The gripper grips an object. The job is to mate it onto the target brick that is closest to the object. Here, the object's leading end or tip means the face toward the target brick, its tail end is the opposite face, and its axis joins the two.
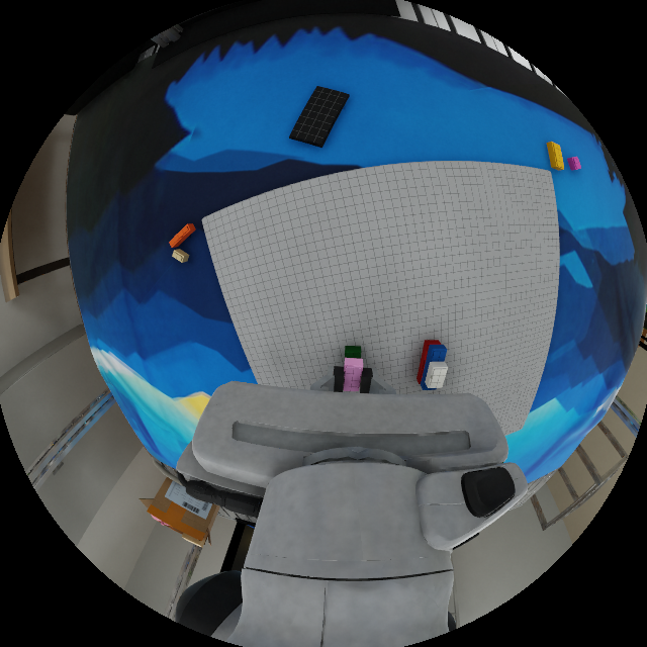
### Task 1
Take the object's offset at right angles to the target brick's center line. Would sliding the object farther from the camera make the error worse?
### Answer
No

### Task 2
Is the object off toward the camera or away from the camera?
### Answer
toward the camera

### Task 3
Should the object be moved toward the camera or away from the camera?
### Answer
away from the camera

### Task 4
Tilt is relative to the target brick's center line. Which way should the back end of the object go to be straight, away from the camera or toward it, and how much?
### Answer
Toward the camera, 8 degrees.
